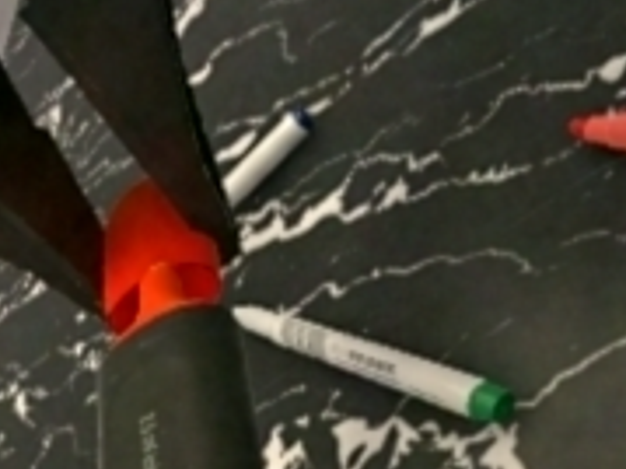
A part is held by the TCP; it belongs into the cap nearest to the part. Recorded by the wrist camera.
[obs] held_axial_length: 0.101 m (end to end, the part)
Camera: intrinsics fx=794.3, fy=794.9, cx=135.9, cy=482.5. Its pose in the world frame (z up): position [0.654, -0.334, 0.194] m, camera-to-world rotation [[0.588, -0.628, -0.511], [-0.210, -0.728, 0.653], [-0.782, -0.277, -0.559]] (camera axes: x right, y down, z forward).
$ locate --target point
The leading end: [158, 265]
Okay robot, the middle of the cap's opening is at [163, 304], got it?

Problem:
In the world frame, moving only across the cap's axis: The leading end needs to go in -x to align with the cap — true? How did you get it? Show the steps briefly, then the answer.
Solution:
Move right ≈ 0.1 mm, along [0.68, -0.17, -0.72]
Move away from the camera ≈ 11.6 mm, along [-0.71, 0.12, -0.70]
x: 0.1 × 0.68 + 11.6 × -0.71 = -8.2 mm
So: yes
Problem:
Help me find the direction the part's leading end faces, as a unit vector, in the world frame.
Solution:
[0.12, 0.98, -0.13]
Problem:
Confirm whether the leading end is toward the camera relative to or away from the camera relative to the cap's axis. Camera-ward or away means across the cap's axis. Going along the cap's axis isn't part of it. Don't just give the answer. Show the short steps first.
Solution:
Leading end at [158, 265], cap at [163, 304]
Gap along the axis ≈ 1.2 mm
Pushed straight in, it lands at [158, 261]
Its miss has a component of 43.9 px toward the camera
Scale that way ≈ 3.78 px/mm
Offset = 43.9 / 3.78 = 11.6 mm
So: toward
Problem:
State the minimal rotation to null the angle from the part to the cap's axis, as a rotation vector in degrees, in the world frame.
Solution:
[5, -1, -5]
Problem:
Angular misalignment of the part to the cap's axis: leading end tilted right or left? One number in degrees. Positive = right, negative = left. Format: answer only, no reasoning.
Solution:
0
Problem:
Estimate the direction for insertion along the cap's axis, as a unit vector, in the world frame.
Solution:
[0.21, 0.98, -0.04]
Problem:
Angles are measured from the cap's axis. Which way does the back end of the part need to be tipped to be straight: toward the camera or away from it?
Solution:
The back end needs to be tipped away from the camera.
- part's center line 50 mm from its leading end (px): [176, 452]
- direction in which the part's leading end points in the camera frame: [-0.04, -0.75, 0.66]
